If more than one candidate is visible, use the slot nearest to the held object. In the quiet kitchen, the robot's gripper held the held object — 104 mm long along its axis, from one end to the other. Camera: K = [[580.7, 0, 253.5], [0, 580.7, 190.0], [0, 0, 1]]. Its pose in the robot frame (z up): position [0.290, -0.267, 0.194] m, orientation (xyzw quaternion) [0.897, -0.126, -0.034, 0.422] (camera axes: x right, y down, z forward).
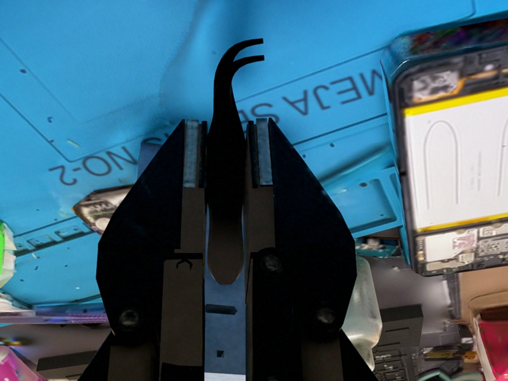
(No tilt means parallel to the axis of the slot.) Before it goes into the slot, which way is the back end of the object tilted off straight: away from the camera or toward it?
The back end is tilted 7° toward the camera.

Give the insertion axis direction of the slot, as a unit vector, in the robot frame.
[-0.49, -0.87, 0.00]

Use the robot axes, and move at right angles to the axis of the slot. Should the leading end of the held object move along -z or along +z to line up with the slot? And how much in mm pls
-z, 2 mm

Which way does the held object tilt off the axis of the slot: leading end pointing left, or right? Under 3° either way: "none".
Right

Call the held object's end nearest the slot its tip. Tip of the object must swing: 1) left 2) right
1

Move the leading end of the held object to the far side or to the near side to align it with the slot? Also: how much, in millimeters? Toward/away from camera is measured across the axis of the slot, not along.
Far side, 3 mm

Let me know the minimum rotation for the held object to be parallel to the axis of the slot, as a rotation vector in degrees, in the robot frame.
[-3, 2, -12]

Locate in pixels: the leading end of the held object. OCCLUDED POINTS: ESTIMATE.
[225, 281]

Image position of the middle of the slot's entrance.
[220, 309]

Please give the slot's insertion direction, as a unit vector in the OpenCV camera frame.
[-0.25, 0.63, 0.74]

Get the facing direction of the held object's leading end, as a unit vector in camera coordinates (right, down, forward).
[-0.04, 0.60, 0.80]

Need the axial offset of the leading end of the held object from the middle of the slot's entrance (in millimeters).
24 mm

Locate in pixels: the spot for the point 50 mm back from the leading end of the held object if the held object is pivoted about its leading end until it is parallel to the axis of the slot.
[262, 193]

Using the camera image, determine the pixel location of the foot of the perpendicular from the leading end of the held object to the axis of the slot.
[234, 277]

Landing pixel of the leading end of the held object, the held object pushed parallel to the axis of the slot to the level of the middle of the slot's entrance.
[212, 314]
